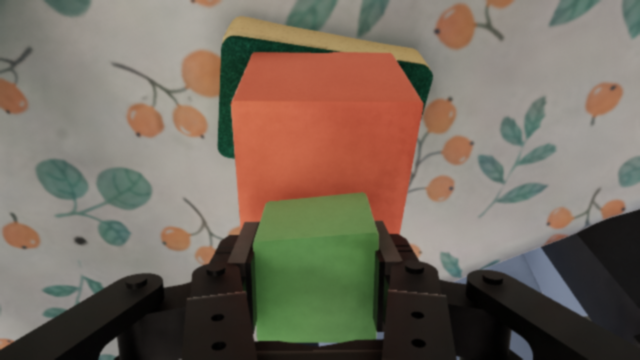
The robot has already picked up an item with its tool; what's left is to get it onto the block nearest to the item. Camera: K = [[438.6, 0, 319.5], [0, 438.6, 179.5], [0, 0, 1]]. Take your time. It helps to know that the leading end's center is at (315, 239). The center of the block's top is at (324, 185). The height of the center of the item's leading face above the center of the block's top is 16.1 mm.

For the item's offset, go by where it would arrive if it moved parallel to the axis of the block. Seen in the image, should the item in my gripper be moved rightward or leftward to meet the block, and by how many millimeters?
Rightward, 4 mm

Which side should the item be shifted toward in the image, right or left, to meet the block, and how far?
Right, 4 mm

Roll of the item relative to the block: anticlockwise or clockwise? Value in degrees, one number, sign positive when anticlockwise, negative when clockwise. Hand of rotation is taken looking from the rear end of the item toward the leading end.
1

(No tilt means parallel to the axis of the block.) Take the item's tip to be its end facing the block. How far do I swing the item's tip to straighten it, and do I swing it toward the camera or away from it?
16°, toward the camera

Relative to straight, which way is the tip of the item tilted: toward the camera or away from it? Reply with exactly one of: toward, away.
away

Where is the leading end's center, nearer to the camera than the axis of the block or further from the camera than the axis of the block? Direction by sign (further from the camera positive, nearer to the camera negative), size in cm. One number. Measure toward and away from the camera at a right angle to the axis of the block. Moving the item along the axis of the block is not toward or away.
1.4

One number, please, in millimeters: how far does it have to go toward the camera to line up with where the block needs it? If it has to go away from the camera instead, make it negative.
+14 mm

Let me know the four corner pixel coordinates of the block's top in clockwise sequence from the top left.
(228, 98), (424, 101), (400, 255), (241, 254)

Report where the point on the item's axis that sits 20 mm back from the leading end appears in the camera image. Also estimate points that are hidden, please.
(316, 262)

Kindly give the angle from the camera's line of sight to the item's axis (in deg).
23

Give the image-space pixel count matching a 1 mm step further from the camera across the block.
2.1

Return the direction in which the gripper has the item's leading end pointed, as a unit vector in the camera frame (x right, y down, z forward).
[-0.03, -0.26, 0.97]

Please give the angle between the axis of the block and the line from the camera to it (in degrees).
32

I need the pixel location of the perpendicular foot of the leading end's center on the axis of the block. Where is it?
(325, 208)

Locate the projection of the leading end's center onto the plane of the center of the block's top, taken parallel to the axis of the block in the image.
(315, 214)
